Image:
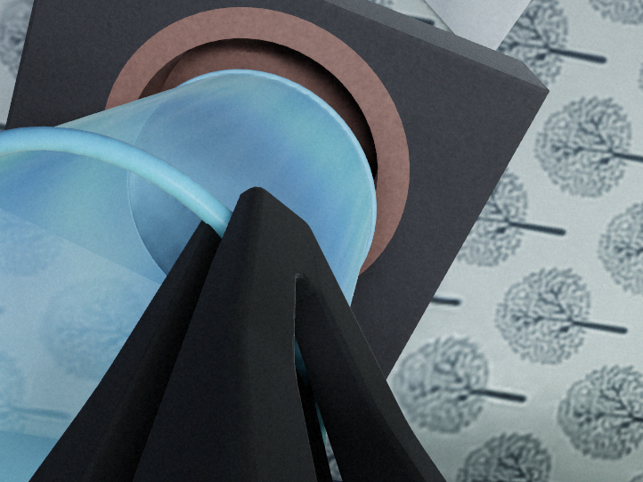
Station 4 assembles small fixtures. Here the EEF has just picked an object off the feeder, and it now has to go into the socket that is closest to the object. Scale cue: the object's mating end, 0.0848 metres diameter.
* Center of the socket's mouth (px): (246, 166)
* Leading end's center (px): (244, 197)
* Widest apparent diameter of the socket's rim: 258 px
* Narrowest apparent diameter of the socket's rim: 233 px
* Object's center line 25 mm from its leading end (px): (217, 226)
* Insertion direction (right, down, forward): [0.24, -0.27, 0.93]
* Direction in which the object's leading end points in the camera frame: [0.31, -0.19, 0.93]
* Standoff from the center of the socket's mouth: 9.3 mm
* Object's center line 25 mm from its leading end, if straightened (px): (223, 233)
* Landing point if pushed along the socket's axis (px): (251, 186)
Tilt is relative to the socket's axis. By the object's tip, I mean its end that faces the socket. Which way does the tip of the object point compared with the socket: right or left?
Right
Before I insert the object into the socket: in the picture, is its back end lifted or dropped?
Lifted
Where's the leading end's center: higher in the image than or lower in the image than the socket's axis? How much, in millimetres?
Lower, 7.2 mm
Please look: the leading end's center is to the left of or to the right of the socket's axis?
Right
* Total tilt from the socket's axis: 6 degrees
